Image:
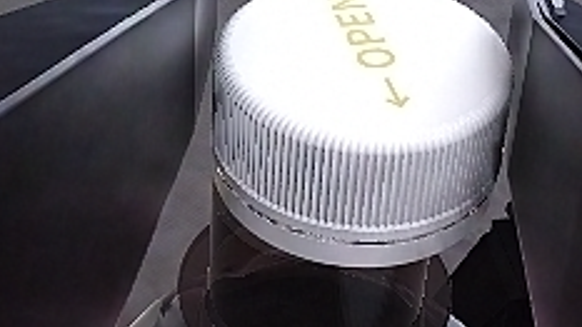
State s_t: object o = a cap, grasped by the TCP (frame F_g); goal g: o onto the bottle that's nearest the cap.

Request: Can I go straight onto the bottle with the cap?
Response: Not yet. Tilt the cap's top 3° away from the camera, pivoting on its bottom. Move the cap 3 mm left. Then push it straight on.
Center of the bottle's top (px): [326, 187]
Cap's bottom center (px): [354, 164]
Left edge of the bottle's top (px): [213, 175]
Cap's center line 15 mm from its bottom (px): [365, 48]
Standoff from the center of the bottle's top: 4 mm
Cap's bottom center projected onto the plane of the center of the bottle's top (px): [351, 191]
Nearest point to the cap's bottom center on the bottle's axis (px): [329, 160]
